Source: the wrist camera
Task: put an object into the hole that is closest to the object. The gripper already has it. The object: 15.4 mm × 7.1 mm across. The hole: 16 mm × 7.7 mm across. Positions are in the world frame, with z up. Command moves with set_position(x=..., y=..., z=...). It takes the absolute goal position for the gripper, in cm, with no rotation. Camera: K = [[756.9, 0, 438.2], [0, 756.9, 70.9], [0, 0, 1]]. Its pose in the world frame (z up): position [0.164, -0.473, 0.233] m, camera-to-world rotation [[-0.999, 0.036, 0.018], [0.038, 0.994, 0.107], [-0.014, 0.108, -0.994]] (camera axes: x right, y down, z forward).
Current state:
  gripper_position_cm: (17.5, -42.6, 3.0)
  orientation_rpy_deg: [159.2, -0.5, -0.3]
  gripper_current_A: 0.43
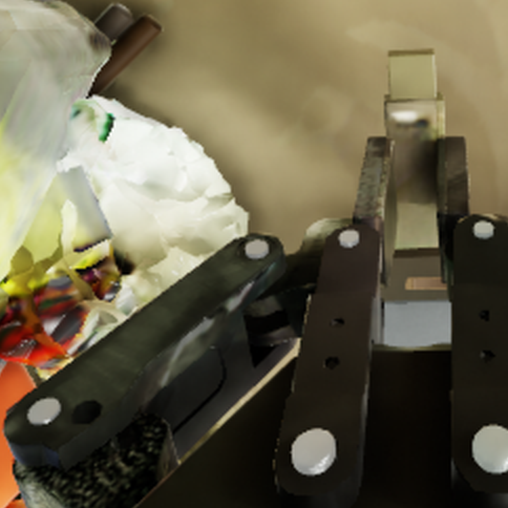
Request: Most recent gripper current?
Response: 0.43 A
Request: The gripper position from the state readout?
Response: (17.5, -42.6, 3.0)
